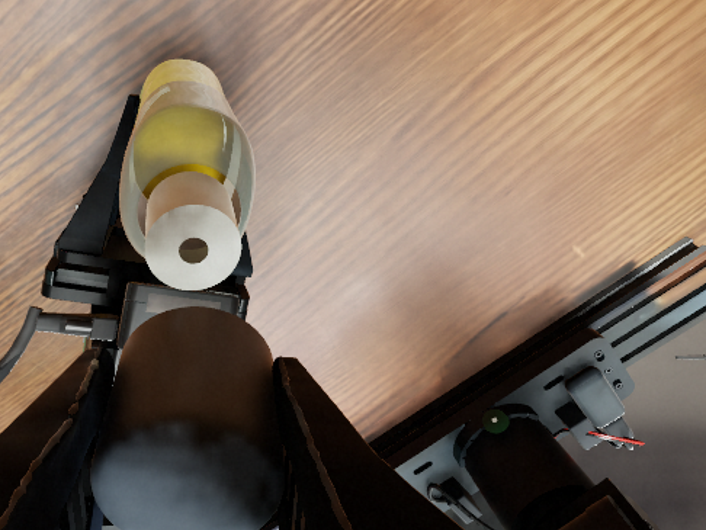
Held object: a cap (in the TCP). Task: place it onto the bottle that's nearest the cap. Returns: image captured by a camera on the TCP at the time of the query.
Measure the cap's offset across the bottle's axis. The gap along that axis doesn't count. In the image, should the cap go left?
No
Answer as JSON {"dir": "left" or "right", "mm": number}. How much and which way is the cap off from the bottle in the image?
{"dir": "left", "mm": 1.6}
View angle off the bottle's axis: 29.1°
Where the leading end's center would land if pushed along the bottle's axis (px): (190, 280)
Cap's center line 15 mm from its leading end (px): (192, 431)
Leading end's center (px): (197, 371)
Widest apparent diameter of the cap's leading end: 154 px
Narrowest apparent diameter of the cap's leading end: 122 px
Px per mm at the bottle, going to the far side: 3.3
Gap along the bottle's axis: 35.1 mm
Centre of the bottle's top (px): (193, 250)
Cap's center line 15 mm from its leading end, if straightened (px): (201, 431)
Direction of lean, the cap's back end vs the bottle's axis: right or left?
Left
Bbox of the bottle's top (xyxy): [144, 206, 241, 292]
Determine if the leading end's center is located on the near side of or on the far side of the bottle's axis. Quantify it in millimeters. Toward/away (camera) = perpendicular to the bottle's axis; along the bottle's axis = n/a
Far side, 9.0 mm
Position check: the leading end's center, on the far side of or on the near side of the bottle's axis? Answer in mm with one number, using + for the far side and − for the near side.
9.0
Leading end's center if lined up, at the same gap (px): (201, 335)
